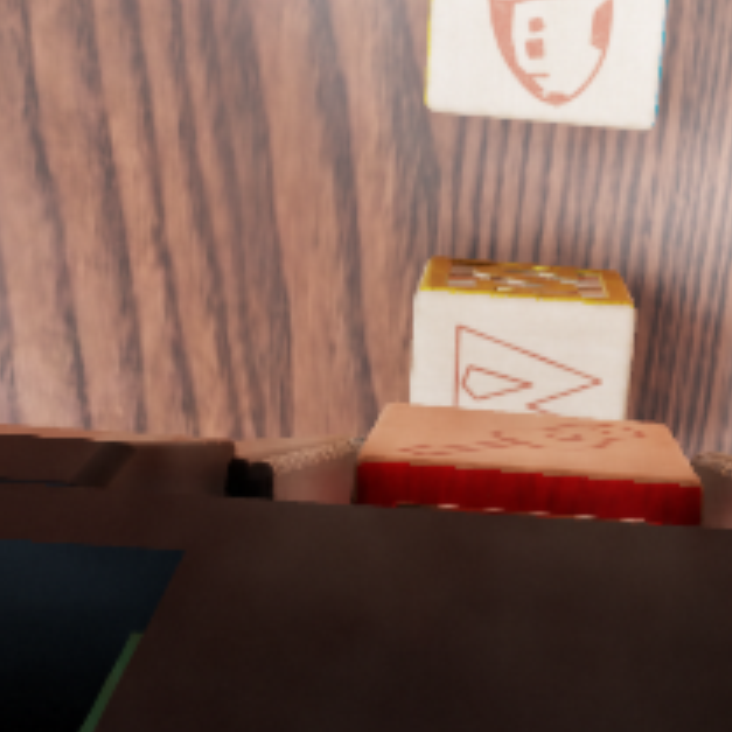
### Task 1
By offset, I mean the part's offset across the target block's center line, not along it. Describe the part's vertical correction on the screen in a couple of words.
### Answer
Move it up
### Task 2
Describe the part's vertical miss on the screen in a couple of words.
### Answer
Too far down
